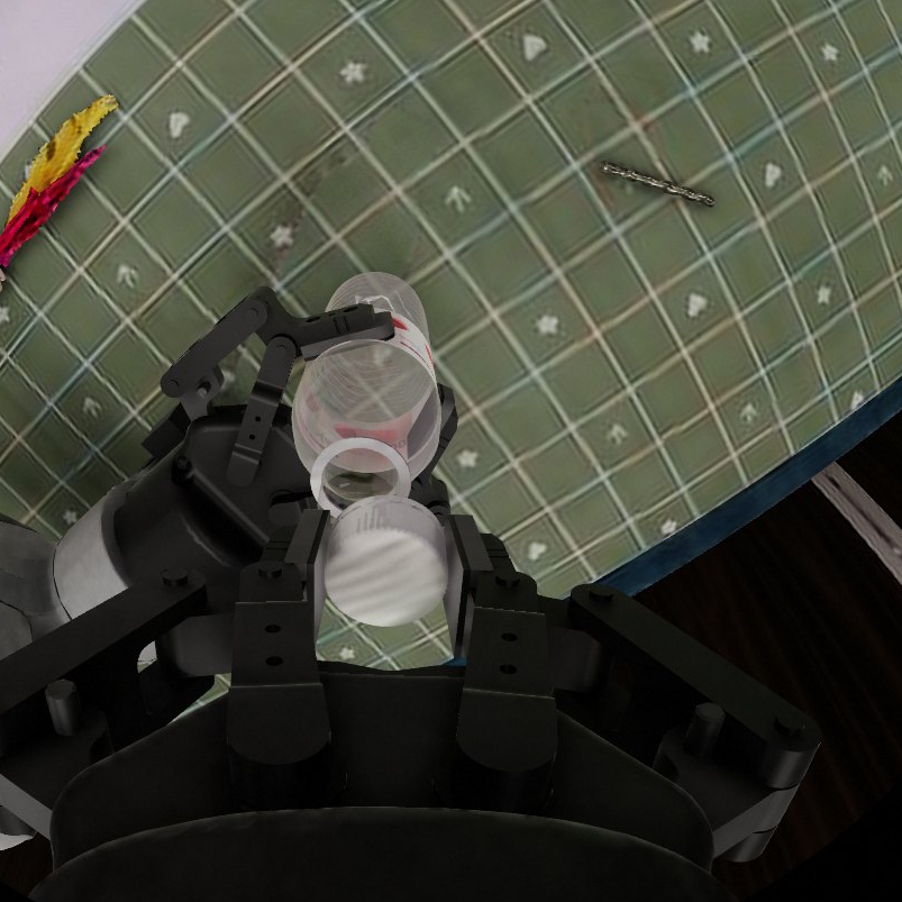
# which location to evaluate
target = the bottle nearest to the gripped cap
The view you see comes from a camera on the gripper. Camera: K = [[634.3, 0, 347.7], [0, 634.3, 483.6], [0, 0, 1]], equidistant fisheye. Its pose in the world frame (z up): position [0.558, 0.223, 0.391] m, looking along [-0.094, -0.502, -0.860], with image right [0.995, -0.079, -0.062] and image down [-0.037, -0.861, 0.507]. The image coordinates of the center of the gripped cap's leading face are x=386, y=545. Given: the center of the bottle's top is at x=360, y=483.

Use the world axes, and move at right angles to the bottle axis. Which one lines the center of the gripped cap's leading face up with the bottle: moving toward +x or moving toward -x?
-x
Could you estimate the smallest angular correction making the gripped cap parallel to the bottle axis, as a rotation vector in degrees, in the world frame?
[1, 0, 0]
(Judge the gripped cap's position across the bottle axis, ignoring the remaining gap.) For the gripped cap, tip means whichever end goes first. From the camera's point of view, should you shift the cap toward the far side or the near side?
The far side
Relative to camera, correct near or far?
Far
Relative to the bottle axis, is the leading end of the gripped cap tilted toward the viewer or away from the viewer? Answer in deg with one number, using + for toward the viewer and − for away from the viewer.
-1
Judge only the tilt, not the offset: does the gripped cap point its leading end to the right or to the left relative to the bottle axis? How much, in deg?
0 deg
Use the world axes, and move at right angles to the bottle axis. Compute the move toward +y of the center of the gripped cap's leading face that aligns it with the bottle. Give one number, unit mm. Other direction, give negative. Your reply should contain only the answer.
-5.4
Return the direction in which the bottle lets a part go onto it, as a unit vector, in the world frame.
[0.00, 0.00, -1.00]
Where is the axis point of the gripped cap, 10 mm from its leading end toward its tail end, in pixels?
x=386, y=567
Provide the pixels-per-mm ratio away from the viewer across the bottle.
2.6
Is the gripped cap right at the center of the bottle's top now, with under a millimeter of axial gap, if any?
no
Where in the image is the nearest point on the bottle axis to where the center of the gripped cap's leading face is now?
x=353, y=562
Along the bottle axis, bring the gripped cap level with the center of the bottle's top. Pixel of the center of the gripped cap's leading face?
x=388, y=467
